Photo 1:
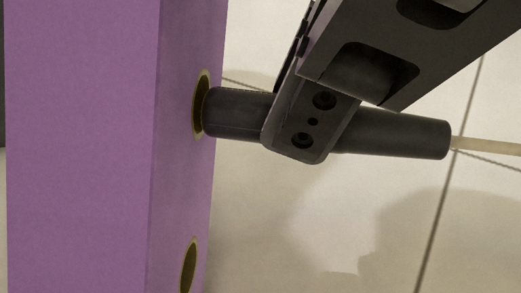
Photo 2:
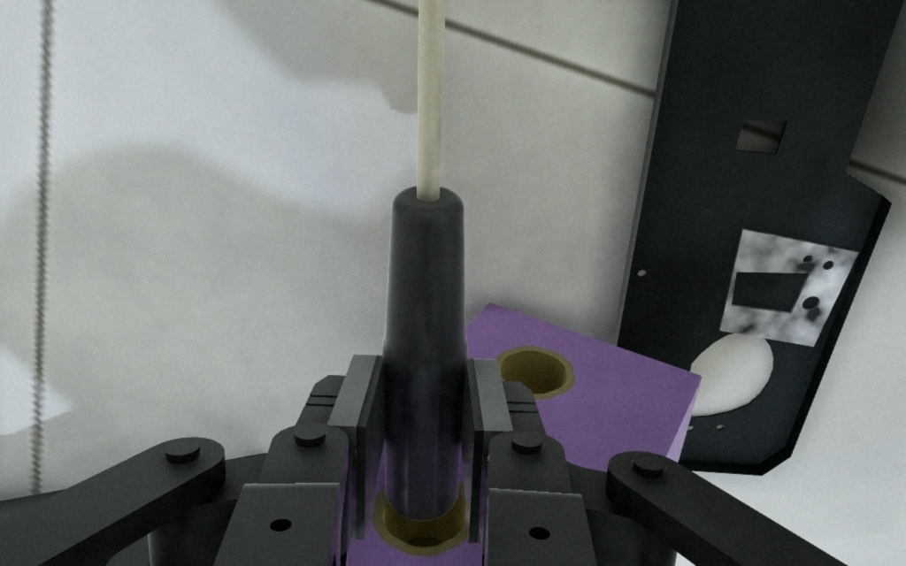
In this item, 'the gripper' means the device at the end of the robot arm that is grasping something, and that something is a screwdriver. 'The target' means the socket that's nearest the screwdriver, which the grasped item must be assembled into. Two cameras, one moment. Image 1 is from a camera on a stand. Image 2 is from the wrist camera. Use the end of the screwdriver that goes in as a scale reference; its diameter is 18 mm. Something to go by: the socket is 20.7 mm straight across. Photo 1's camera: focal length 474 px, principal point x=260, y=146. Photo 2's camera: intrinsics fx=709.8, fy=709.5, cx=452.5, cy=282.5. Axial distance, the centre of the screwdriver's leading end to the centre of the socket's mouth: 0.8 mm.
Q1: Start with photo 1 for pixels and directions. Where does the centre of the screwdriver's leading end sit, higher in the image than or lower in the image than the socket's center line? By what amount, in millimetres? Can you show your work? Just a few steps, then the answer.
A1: Leading end at x=205, y=110, socket at x=201, y=104
Gap along the axis ≈ 0.8 mm
Pushed straight in, it lands at x=202, y=110
Its miss has a component of 5.6 px toward the bottom of the picture
Scale that way ≈ 2.89 px/mm
Offset = 5.6 / 2.89 = 1.9 mm
Answer: lower, 1.9 mm

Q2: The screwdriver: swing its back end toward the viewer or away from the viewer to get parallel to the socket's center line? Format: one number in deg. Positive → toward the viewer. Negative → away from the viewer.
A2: -1

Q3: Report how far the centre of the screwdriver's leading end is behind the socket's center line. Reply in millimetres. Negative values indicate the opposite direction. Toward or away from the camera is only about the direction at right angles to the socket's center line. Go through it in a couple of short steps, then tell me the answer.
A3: Photo 1: leading end at x=205, y=110, socket at x=201, y=104
Photo 2: leading end at x=421, y=498, socket at x=424, y=510
Let g be the gap along the axis, d the offset away from photo 1's camera, and s the offset downward in photo 1
s ≈ 2.0 mm
In photo 1 it looks 1.4 mm out along the axis: 0.97 g + 0.24 d = 1.4
In photo 2 it looks -0.7 mm across the axis (right is positive): -0.76 d + 0.65 s = -0.7
Solving: g = 0.8 mm, d = 2.6 mm
Answer: 2.6
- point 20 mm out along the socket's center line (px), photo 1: x=258, y=111
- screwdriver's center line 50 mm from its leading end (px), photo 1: x=349, y=128
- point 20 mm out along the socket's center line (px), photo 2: x=425, y=451
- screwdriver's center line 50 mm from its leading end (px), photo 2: x=425, y=335
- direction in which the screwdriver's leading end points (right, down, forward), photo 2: [-0.04, 0.84, 0.54]
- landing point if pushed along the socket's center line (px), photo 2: x=421, y=500
